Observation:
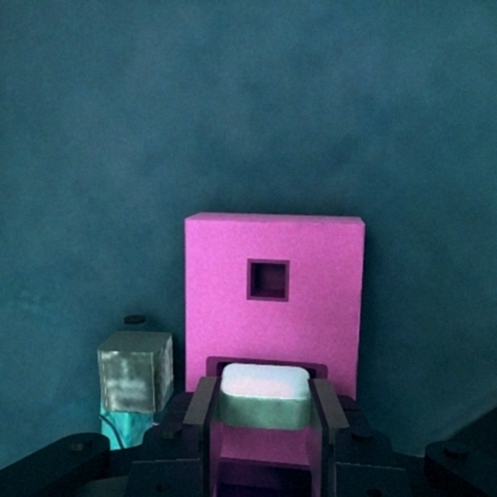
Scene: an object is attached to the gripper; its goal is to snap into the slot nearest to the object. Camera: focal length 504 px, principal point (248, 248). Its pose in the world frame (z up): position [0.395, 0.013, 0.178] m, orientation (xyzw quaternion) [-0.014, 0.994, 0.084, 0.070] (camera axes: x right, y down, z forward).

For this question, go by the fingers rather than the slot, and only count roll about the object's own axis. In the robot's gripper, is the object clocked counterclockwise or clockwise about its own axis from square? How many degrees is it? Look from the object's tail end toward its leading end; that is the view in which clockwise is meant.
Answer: Clockwise, 1.8 deg

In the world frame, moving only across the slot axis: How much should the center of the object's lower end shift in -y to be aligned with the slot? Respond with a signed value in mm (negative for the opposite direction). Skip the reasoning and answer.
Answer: -4.4

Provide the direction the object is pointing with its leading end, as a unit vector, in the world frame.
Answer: [0.10, 0.00, -1.00]

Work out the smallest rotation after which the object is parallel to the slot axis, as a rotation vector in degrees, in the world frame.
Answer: [0, 6, 0]

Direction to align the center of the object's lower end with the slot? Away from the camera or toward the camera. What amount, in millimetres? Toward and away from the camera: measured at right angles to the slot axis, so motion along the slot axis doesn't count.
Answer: Away, 4.4 mm

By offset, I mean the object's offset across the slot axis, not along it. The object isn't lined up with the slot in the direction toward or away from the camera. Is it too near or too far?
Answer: Too near

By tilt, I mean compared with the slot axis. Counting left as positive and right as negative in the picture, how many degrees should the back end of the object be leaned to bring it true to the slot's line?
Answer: 5.4°

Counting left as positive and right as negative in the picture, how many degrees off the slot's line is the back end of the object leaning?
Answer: -5.4°
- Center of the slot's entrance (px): (265, 387)
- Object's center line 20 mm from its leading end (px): (264, 409)
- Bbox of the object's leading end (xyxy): [224, 362, 306, 395]
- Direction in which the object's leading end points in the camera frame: [0.04, -0.17, 0.98]
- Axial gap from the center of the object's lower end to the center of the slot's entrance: 3.6 mm
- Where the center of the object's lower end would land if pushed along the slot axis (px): (266, 374)
